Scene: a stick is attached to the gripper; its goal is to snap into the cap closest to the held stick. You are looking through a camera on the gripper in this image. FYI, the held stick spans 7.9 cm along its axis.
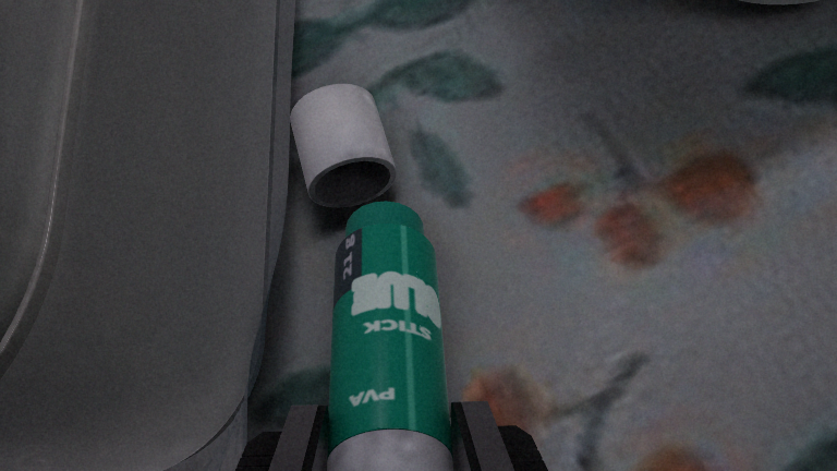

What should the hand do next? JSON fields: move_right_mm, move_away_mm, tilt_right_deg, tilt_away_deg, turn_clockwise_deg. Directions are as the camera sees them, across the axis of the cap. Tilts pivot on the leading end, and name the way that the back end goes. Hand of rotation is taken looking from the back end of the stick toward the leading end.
{"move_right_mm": -4.6, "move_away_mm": 8.0, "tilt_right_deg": 11, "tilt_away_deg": 21, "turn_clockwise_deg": 0}

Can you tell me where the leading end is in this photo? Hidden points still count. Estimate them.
x=384, y=230

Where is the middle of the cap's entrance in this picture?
x=352, y=183

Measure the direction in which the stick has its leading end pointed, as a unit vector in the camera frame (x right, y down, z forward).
[-0.04, -0.69, 0.72]

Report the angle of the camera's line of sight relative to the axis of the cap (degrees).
59°

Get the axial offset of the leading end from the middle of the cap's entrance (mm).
20 mm

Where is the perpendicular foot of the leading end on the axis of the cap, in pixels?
x=371, y=248

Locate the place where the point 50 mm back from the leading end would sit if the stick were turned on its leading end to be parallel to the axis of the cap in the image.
x=441, y=424

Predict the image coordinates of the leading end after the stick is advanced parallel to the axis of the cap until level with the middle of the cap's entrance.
x=365, y=163
